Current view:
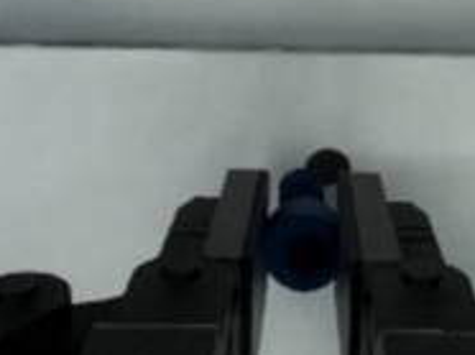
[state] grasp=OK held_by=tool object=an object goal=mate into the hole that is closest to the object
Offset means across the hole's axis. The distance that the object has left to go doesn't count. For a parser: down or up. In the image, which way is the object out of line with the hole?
down
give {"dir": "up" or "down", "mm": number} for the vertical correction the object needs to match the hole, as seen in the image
{"dir": "up", "mm": 3}
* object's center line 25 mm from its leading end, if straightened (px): [299, 212]
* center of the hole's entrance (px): [328, 173]
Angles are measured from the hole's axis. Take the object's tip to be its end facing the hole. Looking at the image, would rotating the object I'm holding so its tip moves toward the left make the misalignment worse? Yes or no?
Yes
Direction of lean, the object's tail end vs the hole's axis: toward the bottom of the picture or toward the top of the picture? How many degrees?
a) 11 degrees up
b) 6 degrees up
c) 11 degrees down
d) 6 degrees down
c
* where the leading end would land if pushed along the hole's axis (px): [301, 187]
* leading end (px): [300, 189]
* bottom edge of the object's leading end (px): [300, 210]
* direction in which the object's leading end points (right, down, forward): [-0.04, -0.15, 0.99]
